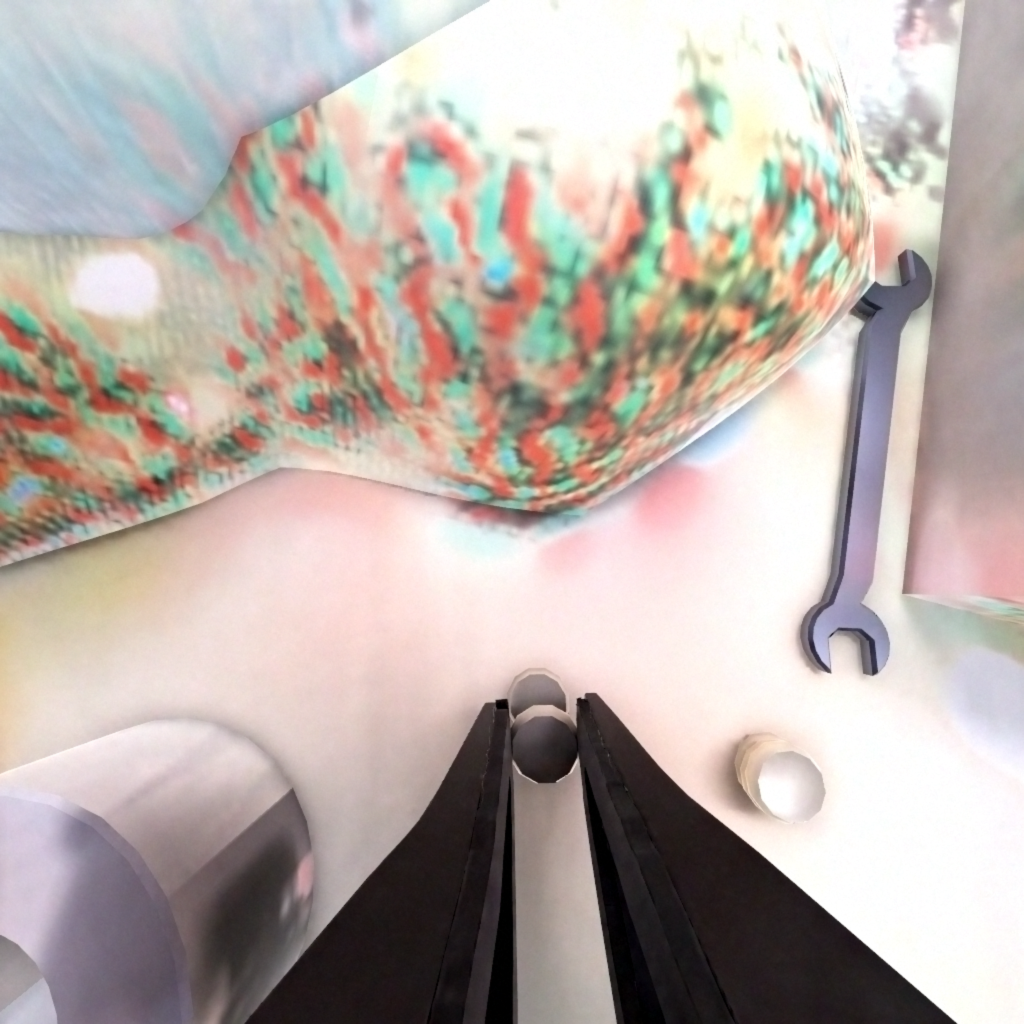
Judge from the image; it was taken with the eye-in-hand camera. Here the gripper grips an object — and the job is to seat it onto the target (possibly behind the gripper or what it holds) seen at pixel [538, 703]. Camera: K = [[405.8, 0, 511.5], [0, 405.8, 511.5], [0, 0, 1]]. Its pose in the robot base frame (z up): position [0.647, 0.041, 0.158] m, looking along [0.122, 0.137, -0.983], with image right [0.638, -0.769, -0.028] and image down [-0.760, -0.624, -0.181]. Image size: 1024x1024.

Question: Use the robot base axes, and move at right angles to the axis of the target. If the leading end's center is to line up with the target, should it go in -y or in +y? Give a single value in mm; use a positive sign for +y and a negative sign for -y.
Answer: +4
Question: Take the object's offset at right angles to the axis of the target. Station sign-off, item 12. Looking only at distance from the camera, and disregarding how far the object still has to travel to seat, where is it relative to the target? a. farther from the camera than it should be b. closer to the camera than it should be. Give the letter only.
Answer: a
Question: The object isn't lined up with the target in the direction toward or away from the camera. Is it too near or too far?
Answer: Too far
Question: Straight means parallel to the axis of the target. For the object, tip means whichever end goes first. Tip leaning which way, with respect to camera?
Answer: Toward the camera.
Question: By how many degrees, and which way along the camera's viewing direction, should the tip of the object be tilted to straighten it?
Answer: 6° away from the camera
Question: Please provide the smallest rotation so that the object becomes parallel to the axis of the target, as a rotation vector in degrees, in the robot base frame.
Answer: [-4, 5, 0]
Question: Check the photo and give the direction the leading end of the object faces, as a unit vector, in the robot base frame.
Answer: [0.09, 0.07, -0.99]
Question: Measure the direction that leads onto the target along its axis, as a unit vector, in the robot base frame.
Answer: [0.00, 0.00, -1.00]
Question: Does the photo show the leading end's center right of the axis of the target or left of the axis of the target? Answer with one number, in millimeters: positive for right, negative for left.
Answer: 0
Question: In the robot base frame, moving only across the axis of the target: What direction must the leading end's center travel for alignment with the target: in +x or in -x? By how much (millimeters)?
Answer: +x, 4 mm
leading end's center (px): [543, 739]
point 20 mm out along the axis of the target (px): [541, 731]
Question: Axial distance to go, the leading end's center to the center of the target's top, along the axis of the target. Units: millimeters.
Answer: Can't tell exactly when looking along the axis: about 2 to 14 mm. A look from the side would help.
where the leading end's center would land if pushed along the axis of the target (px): [542, 726]
